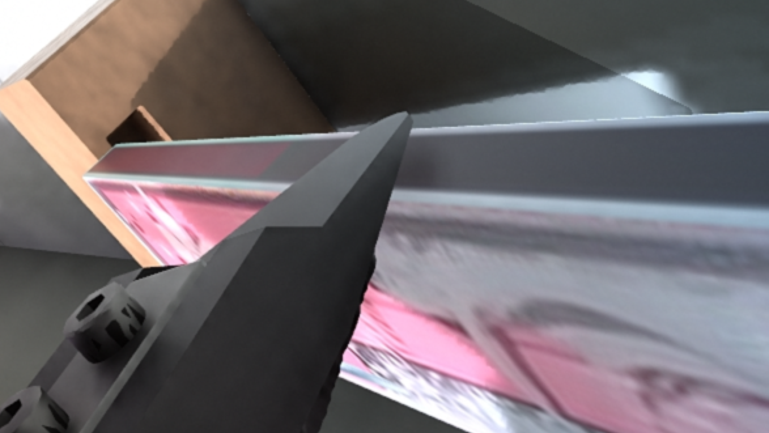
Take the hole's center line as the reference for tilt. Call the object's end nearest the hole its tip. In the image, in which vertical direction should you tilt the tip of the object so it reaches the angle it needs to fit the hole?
Down

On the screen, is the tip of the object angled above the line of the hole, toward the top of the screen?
Yes

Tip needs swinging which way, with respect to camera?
Toward the camera.

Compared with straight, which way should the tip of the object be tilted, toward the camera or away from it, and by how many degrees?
Toward the camera, 5°

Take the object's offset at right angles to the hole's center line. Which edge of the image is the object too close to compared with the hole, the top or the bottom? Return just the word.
bottom

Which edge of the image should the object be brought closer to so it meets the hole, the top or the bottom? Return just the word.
top

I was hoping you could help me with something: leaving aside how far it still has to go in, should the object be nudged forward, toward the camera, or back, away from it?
back

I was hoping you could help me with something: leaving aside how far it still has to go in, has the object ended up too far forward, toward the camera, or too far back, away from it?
forward

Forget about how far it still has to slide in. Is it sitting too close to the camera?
Yes
